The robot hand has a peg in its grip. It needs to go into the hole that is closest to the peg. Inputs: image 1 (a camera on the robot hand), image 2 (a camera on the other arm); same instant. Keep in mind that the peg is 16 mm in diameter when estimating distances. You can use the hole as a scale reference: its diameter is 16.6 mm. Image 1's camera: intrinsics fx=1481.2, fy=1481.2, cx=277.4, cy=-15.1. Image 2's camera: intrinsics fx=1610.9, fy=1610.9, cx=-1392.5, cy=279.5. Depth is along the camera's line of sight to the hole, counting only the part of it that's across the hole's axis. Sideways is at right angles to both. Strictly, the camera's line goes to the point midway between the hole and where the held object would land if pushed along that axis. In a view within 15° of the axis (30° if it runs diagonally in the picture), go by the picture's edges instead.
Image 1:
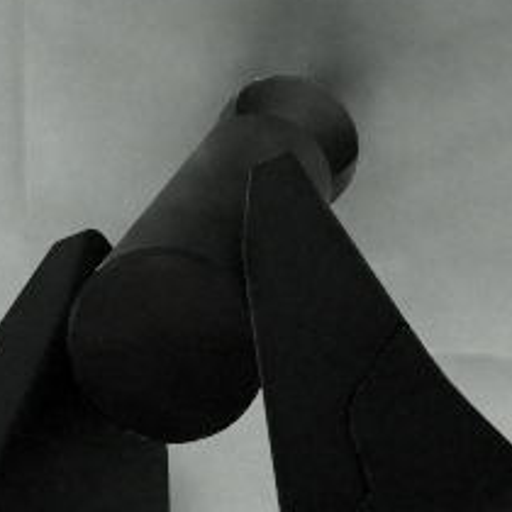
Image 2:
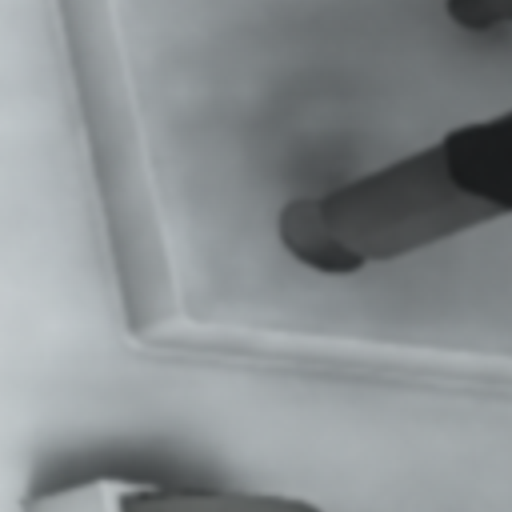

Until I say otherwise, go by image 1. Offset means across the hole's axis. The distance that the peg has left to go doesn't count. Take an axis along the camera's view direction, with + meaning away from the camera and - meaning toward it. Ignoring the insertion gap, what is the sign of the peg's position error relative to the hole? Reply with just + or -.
+
